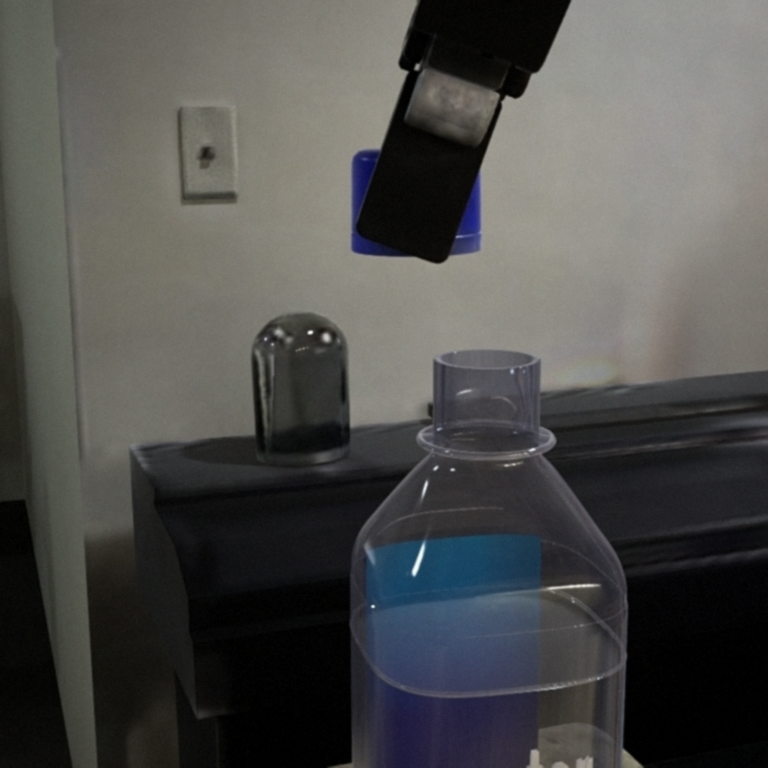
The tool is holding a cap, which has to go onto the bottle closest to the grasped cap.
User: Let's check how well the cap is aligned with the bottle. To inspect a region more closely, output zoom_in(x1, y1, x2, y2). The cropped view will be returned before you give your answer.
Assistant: zoom_in(240, 130, 630, 520)
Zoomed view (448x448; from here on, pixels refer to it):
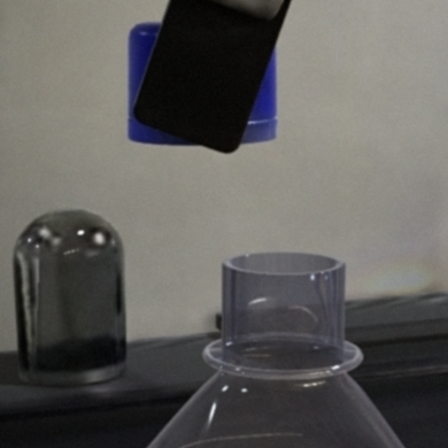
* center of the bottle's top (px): [283, 262]
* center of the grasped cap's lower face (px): [202, 138]
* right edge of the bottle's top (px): [345, 263]
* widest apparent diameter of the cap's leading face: 149 px
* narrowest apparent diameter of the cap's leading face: 15 px
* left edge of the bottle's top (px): [221, 262]
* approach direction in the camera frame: [0.01, 0.98, 0.21]
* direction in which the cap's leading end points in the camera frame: [0.01, 0.98, 0.20]
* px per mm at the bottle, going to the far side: 0.9
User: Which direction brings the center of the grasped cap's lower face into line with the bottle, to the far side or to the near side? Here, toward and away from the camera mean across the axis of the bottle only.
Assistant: near side
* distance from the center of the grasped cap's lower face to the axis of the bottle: 18 mm
